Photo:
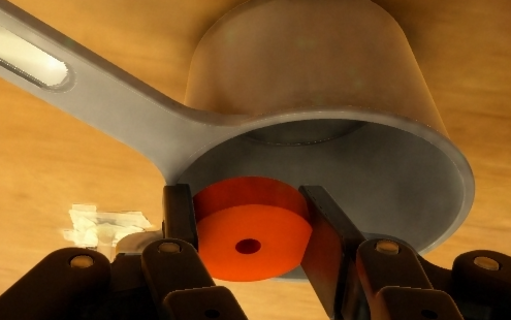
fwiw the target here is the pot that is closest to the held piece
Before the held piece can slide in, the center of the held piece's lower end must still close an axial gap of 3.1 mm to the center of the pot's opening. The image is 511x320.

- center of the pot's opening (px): (310, 214)
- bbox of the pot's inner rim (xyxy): [172, 118, 463, 279]
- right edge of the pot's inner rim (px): (461, 208)
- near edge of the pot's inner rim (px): (311, 119)
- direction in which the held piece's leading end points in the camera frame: [0.00, -0.70, 0.72]
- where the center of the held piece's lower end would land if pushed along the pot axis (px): (244, 209)
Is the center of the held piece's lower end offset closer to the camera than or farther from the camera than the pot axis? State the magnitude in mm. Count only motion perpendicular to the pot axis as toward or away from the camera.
4 mm closer
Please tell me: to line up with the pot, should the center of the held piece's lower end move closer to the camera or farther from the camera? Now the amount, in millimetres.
4 mm farther
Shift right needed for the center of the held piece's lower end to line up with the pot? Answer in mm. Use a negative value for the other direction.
19
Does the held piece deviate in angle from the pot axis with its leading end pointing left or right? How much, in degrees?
6° left
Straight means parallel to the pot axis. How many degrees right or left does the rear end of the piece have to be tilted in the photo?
6° left.
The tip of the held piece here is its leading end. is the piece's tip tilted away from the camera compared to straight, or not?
yes
